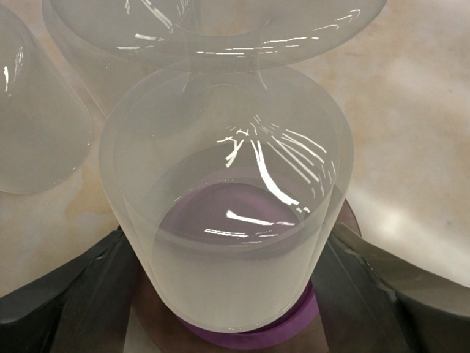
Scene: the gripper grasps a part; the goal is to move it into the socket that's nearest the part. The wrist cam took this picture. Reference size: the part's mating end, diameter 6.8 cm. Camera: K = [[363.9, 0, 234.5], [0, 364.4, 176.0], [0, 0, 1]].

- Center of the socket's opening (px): (245, 250)
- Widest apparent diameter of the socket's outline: 159 px
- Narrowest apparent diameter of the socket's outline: 156 px
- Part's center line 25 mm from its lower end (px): (229, 216)
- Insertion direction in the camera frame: [0.00, 0.35, 0.94]
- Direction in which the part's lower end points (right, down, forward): [0.00, 0.59, 0.81]
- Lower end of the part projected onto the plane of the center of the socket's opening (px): (230, 250)
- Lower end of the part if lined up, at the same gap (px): (245, 246)
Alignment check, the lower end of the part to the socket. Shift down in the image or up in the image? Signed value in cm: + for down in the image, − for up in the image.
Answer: 0.0
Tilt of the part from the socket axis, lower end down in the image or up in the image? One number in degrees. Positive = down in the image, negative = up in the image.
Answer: 16
